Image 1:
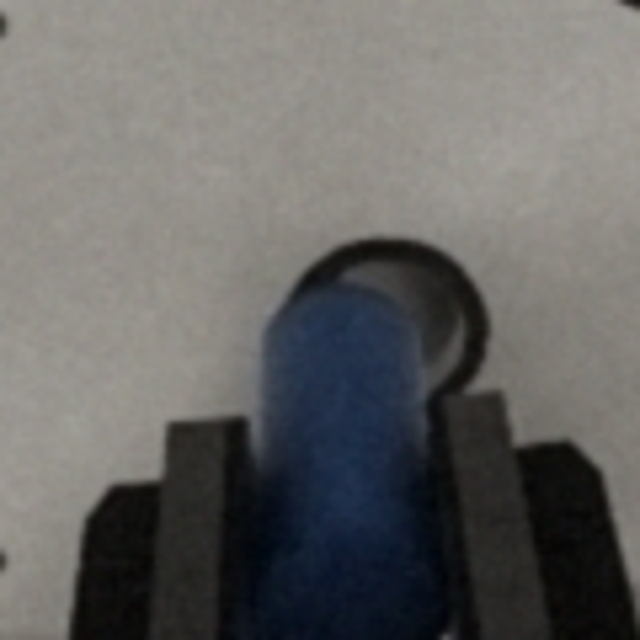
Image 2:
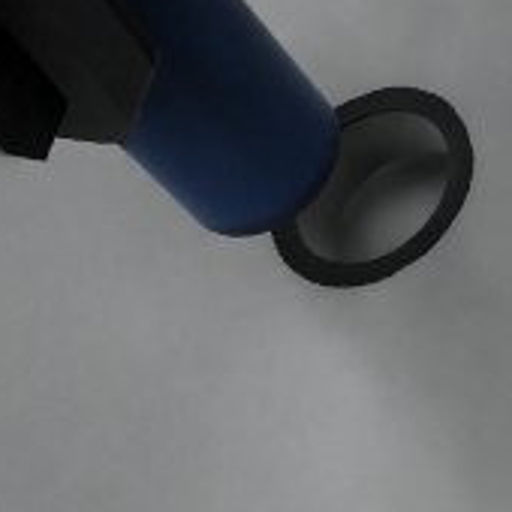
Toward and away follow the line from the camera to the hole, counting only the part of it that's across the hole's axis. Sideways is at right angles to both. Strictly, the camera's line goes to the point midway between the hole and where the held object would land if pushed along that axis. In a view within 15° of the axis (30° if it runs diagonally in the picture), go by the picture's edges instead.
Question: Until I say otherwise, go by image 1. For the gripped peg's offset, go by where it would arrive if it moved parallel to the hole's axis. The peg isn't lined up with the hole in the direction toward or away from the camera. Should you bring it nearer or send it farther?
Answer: Farther
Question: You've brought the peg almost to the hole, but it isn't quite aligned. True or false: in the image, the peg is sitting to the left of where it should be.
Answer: True
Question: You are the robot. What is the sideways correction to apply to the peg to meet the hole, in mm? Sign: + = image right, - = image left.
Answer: +4.7 mm
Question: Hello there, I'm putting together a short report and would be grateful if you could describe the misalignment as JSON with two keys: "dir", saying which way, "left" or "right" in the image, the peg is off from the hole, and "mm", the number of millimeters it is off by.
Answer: {"dir": "left", "mm": 4.7}
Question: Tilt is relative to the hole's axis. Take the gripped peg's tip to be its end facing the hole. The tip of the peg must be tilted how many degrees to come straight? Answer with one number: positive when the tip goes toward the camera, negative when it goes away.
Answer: -4°
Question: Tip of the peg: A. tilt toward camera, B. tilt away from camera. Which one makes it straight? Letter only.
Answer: B
